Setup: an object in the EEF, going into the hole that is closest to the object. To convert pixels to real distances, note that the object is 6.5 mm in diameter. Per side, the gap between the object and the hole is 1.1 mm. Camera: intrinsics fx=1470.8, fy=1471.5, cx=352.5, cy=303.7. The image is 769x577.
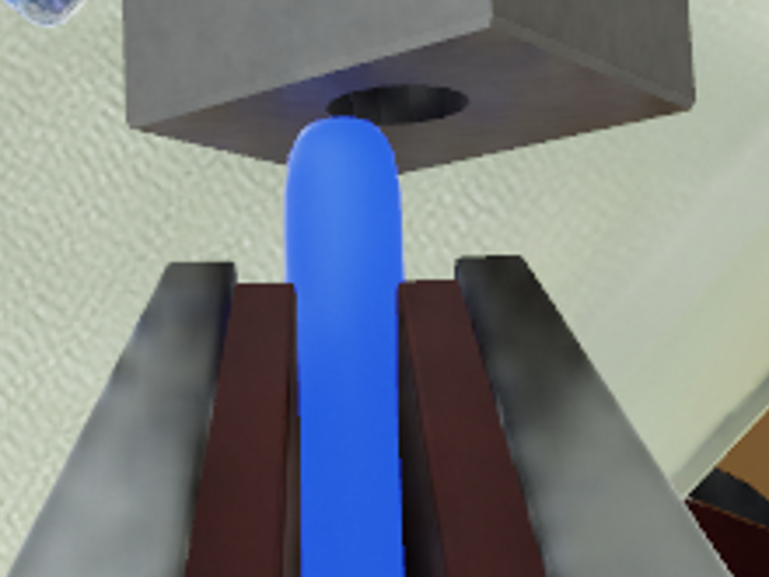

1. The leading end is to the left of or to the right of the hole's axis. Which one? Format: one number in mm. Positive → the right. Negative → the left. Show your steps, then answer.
Leading end at [340, 131], hole at [397, 105]
Gap along the axis ≈ 2.3 mm
Pushed straight in, it lands at [339, 91]
Its miss has a component of 57.9 px to the left
Scale that way ≈ 17.21 px/mm
Offset = 57.9 / 17.21 = 3.4 mm
So: -3.4
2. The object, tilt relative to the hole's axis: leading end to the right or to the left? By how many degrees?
Right, 1 deg
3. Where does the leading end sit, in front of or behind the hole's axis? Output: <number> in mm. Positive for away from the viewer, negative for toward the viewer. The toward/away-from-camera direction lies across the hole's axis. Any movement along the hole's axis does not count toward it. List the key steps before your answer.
Leading end at [340, 131], hole at [397, 105]
Gap along the axis ≈ 2.3 mm
Pushed straight in, it lands at [339, 91]
Its miss has a component of 17.1 px toward the viewer
Scale that way ≈ 4.81 px/mm
Offset = 17.1 / 4.81 = 3.6 mm
So: -3.6
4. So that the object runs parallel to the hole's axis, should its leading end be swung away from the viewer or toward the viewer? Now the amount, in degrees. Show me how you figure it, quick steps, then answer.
If it were straight, the object would be seen about 75° from end-on
It's seen about 60° from end-on
Its rear end leans 75 - 60 = 15° toward the viewer, so its leading end points away from the viewer
So: Toward, 15 deg
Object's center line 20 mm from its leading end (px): [349, 470]
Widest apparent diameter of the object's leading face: 101 px
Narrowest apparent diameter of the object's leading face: 50 px
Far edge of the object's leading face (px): [342, 156]
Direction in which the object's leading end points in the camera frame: [-0.03, -0.92, 0.40]
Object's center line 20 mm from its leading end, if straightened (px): [355, 486]
